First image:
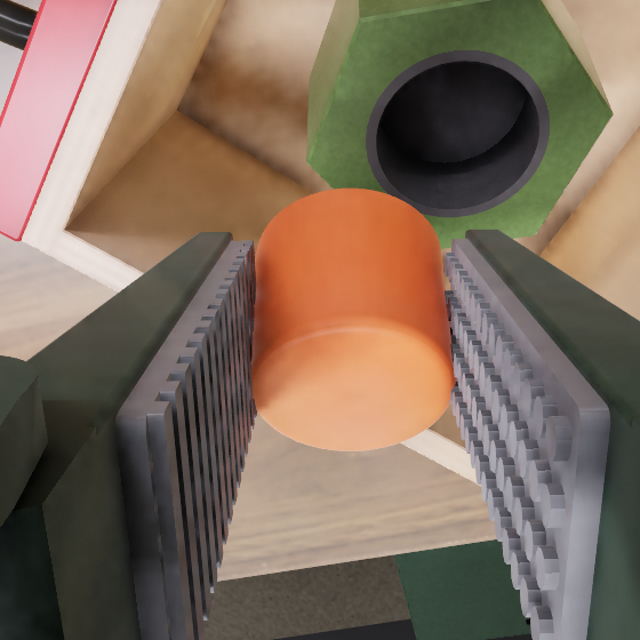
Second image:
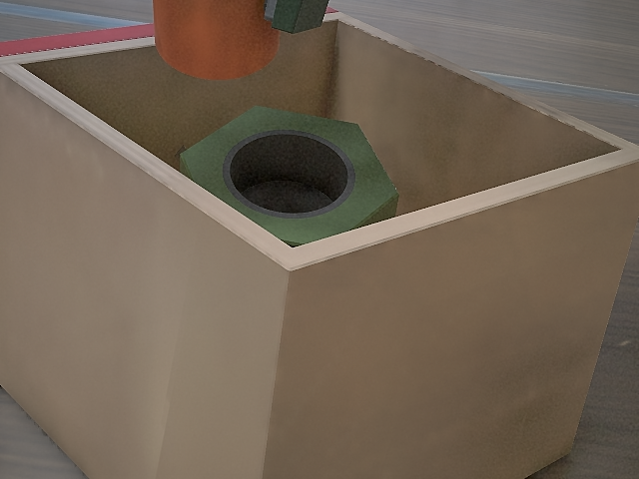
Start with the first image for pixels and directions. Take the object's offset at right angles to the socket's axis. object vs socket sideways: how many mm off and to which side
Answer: 19.0 mm, left
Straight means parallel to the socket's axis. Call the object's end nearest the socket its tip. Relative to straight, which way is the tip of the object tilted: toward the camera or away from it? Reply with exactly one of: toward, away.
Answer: toward
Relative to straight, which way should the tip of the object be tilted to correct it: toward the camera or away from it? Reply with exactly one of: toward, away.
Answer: away
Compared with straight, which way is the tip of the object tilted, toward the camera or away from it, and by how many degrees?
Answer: Toward the camera, 4.2°
